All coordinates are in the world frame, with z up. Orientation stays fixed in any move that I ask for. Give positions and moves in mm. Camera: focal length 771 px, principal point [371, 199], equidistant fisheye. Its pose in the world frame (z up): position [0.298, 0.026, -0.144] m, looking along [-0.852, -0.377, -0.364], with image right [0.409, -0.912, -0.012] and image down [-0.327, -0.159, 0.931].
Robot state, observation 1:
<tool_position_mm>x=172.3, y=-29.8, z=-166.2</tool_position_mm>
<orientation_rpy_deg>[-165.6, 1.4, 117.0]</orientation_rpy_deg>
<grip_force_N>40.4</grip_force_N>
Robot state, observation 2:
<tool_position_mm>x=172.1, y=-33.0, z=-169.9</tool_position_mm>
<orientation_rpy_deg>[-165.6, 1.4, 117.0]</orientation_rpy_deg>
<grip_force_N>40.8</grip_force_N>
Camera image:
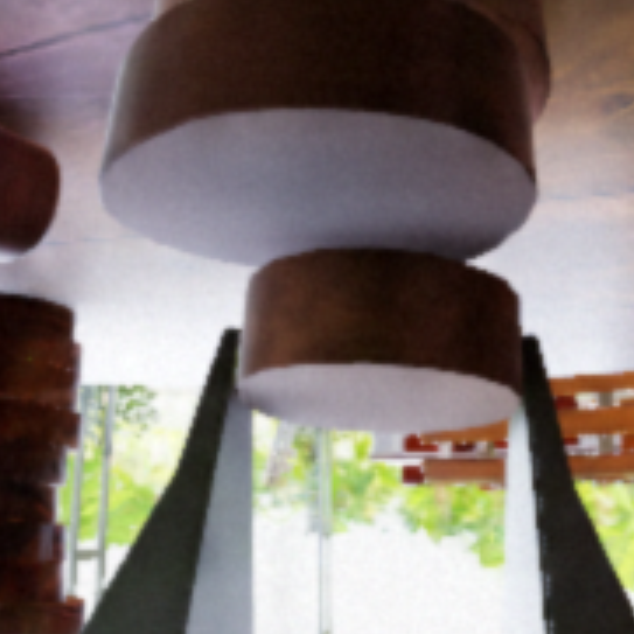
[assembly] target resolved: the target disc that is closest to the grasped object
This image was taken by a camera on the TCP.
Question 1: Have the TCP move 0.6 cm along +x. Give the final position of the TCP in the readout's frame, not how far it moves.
x=178.1, y=-33.0, z=-169.9
